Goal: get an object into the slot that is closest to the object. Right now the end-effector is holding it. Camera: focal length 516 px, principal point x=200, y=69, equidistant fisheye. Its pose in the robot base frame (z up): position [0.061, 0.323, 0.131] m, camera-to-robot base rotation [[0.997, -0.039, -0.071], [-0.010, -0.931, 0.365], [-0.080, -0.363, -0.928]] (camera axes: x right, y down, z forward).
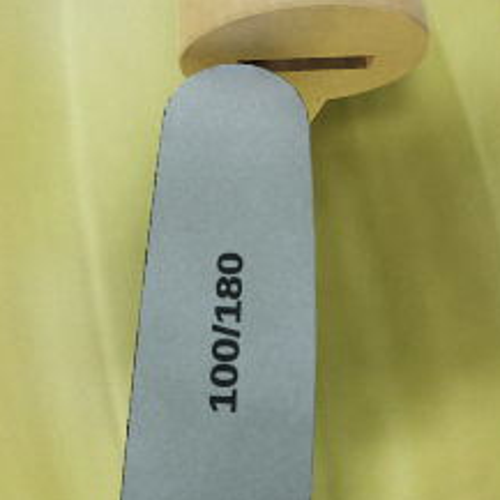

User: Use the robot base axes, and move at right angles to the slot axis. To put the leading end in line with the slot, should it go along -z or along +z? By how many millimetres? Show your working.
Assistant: Move right ≈ 10.2 mm, along [1.00, 0.00, 0.07]
Move farther from the camera ≈ 5.7 mm, along [0.07, 0.00, -1.00]
z: 10.2 × 0.07 + 5.7 × -1.0 = -5.0 mm
Final answer: -z, 5.0 mm
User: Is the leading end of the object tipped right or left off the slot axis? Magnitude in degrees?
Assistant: right, 2 degrees
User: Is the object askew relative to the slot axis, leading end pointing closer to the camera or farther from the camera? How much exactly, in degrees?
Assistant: farther, 16 degrees
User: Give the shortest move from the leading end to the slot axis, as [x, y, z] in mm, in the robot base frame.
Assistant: [10.6, 0.0, -5.0]
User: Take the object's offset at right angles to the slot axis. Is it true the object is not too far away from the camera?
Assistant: Yes
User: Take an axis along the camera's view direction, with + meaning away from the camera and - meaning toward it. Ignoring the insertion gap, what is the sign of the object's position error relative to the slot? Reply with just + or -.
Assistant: -
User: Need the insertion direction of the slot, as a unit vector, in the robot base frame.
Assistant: [0.00, 1.00, 0.00]
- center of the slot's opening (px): x=305, y=64
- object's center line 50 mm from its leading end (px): x=220, y=451
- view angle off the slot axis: 69 degrees
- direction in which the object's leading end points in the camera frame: [0.07, -0.79, 0.61]
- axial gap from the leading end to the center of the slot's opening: 2.4 mm
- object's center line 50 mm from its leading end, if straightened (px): x=245, y=429
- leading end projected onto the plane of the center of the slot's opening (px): x=236, y=54
